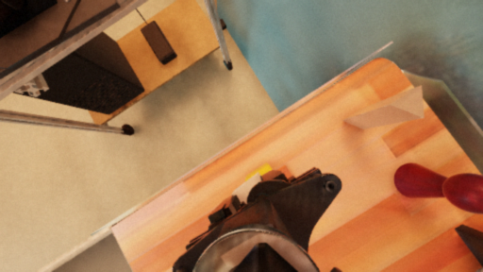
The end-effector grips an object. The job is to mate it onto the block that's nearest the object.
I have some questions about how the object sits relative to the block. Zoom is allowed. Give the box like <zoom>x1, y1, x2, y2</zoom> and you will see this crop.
<zoom>210, 150, 320, 260</zoom>
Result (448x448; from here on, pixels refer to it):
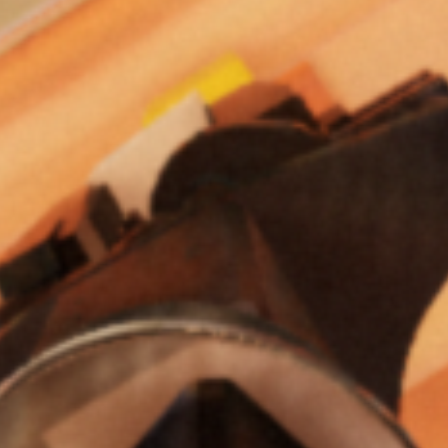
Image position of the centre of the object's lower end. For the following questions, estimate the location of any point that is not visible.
[185, 180]
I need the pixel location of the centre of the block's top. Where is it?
[221, 140]
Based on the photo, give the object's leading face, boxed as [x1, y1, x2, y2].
[95, 87, 277, 273]
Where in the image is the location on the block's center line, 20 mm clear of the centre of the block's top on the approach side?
[227, 159]
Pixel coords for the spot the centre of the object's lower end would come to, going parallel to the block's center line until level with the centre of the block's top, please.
[184, 160]
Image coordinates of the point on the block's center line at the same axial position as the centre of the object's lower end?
[226, 158]
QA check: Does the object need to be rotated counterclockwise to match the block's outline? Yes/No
No
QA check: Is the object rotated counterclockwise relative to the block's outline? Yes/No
Yes
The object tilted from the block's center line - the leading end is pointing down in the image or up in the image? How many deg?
Can't tell exactly from this view: somewhere between 11° up and 25° down. A closer look or another angle would help.
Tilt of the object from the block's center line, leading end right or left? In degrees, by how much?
Hard to tell from this view: somewhere between 14° left and 22° right. I'd look again from closer, or from another side.
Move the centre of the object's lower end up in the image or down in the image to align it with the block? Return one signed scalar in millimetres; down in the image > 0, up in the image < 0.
-5.0
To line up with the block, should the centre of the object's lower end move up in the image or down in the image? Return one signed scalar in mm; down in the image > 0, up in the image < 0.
-5.0
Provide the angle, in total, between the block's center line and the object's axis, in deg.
1°
